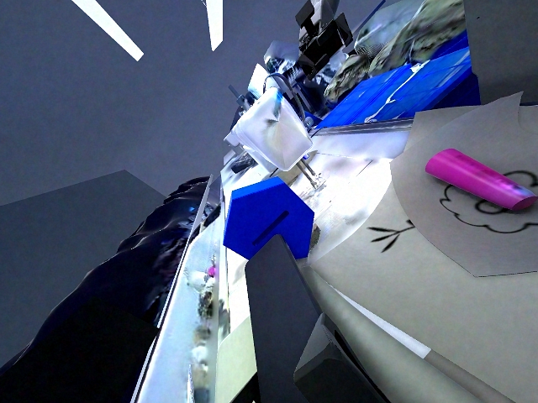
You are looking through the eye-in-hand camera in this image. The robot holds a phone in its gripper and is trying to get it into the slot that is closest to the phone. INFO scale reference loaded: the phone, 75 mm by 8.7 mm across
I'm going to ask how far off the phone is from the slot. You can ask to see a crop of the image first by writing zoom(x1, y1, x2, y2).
zoom(160, 103, 460, 403)
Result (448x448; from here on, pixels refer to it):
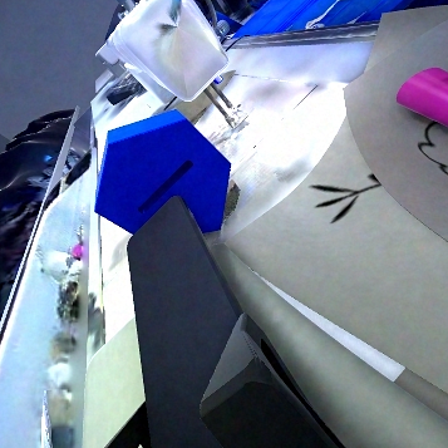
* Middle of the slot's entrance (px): (165, 187)
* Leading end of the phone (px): (153, 218)
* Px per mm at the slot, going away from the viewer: 0.8
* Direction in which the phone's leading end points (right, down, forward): [-0.23, -0.40, 0.89]
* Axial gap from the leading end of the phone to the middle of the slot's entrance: 18.7 mm
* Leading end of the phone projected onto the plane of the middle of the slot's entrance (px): (149, 206)

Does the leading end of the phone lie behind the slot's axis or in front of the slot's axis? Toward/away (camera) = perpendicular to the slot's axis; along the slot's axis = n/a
Behind

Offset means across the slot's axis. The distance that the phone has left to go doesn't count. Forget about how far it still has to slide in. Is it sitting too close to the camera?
No

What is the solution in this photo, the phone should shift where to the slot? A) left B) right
B
